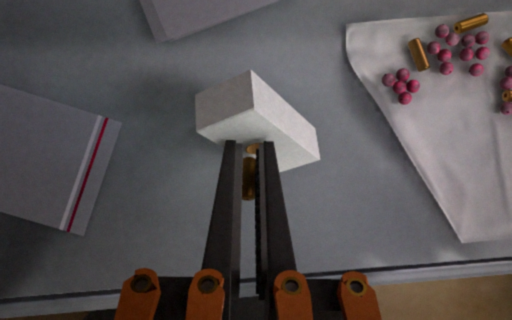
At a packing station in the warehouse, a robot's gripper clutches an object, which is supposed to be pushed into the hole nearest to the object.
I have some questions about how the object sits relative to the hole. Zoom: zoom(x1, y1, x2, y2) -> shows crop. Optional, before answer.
zoom(200, 120, 300, 220)
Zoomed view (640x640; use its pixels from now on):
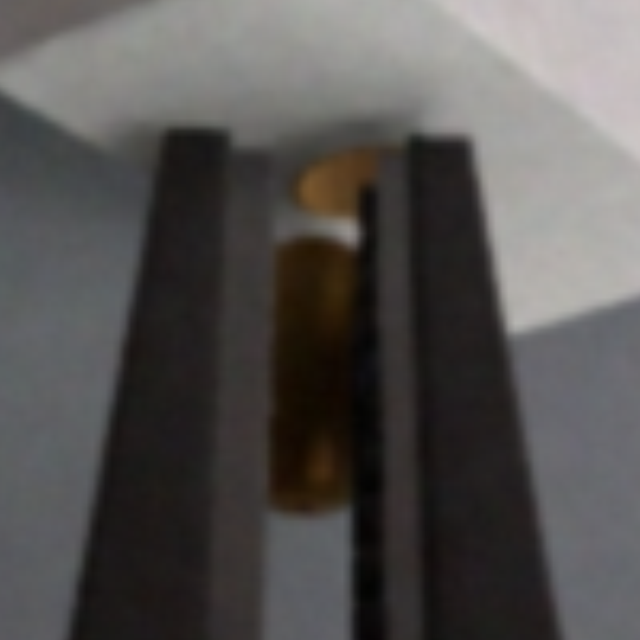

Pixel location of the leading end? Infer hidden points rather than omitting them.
(317, 249)

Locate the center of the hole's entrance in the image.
(376, 184)

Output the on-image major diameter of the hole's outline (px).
153 px

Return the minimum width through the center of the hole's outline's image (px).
67 px

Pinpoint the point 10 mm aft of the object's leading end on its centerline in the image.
(308, 379)

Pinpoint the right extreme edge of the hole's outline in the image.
(452, 177)

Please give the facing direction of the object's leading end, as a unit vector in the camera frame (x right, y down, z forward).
[0.06, -0.94, 0.34]

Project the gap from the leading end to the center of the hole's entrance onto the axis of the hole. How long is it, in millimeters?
3.5 mm

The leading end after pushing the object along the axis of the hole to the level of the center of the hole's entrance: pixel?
(313, 206)

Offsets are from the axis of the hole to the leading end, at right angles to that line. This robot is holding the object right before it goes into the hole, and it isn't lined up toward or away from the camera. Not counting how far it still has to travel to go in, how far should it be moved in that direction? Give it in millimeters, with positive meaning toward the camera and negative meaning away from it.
+2.8 mm

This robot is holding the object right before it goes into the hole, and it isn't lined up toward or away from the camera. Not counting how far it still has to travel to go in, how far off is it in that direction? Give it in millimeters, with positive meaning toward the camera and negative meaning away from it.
-2.8 mm

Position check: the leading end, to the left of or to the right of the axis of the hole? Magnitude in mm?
left, 4.7 mm

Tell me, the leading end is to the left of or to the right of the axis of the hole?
left
